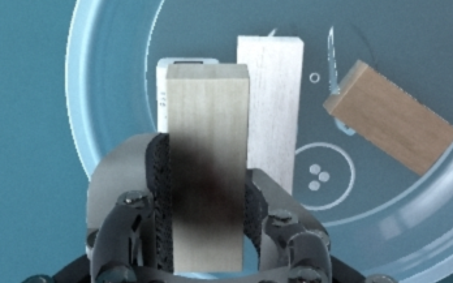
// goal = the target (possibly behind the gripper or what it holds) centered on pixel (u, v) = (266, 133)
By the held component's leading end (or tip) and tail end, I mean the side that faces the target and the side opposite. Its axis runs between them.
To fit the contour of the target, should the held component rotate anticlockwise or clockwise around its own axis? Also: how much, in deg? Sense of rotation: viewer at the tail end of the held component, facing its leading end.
Clockwise, 1 degree

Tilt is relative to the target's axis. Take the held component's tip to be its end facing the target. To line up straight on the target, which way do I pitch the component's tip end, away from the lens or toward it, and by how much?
Away from the lens, 9°

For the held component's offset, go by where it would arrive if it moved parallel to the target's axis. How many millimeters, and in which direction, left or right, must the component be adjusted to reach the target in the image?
28 mm, right

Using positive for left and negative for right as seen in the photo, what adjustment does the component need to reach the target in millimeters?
-28 mm

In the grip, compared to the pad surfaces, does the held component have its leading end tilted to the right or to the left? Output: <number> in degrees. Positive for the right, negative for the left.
0

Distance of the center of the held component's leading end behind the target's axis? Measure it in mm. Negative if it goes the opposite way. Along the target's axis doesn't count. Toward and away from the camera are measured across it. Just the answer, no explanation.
-6

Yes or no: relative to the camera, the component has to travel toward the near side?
No

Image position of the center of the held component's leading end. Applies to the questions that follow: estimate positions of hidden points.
x=207, y=164

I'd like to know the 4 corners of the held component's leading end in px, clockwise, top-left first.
x=167, y=63, x=247, y=62, x=240, y=248, x=174, y=248

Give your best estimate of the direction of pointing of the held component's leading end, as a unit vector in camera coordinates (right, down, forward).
[-0.01, -0.44, 0.90]

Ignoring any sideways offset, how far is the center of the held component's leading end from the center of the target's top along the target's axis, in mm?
38 mm

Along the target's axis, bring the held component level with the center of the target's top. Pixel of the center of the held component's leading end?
x=207, y=131
